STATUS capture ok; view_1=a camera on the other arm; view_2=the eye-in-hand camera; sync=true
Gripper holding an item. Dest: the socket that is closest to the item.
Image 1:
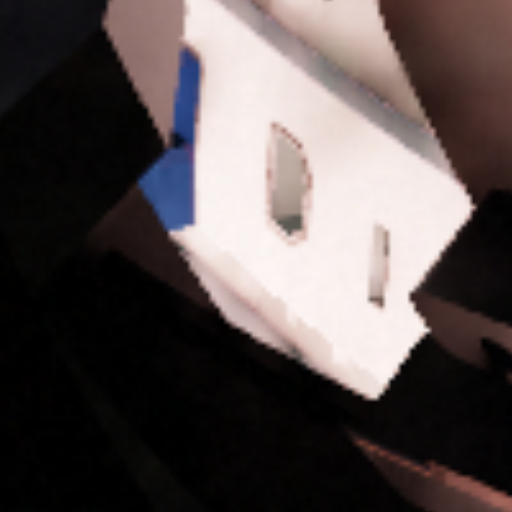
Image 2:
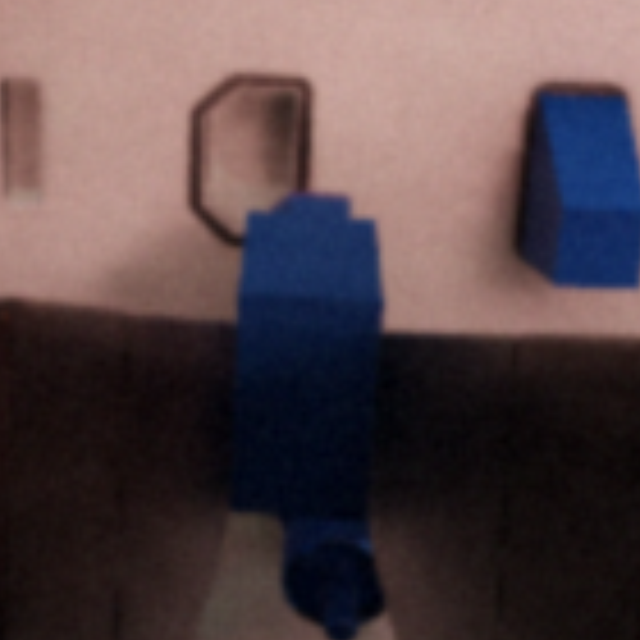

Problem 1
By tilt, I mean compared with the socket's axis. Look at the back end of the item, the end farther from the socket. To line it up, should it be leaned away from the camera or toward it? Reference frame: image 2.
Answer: Away
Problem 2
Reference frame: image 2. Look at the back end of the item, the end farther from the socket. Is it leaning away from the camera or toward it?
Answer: Toward it
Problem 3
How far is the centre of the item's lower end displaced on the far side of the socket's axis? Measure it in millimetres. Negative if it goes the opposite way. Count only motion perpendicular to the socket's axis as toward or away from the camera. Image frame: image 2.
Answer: 0.8
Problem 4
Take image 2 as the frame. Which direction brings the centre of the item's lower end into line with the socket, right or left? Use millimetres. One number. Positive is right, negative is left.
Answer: -6.3
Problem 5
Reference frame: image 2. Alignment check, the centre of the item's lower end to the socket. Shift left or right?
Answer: left
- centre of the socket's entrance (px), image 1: (287, 189)
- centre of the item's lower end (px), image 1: (185, 181)
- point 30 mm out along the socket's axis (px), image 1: (166, 207)
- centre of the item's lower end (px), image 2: (306, 267)
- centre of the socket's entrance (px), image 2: (249, 162)
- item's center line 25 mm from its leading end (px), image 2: (304, 401)
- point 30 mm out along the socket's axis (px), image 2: (242, 307)
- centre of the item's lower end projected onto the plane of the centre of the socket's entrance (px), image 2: (303, 169)
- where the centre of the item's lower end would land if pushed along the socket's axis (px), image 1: (268, 170)
